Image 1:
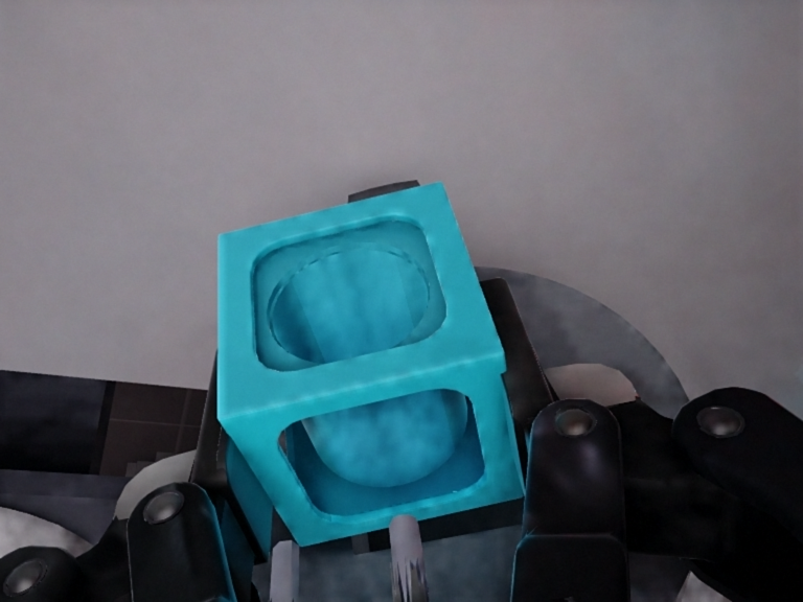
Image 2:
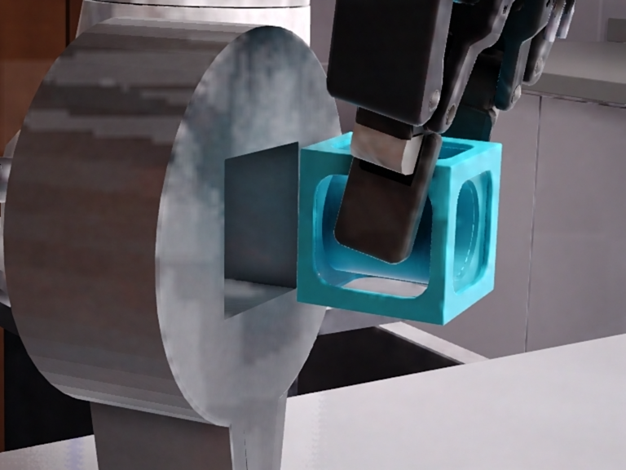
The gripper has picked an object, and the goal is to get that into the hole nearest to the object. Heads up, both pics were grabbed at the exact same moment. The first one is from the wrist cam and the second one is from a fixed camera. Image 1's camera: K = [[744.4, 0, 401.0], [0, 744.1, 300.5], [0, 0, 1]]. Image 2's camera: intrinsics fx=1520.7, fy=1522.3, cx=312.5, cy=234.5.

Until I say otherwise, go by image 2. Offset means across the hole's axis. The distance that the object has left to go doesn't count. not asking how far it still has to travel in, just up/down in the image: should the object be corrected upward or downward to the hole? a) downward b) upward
a
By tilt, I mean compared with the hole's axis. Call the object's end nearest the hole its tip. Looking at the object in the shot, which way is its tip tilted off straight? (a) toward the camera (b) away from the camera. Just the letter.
a
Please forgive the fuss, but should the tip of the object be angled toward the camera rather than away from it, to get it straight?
No
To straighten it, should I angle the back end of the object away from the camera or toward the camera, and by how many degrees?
Toward the camera, 2 degrees
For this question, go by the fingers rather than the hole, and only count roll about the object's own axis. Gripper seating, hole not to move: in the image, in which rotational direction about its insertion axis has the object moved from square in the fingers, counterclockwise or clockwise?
Counterclockwise
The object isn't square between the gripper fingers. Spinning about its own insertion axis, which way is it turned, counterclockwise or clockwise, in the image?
counterclockwise
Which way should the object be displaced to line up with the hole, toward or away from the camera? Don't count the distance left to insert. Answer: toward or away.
toward
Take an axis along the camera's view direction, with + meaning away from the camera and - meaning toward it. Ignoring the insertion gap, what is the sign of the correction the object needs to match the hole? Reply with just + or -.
-
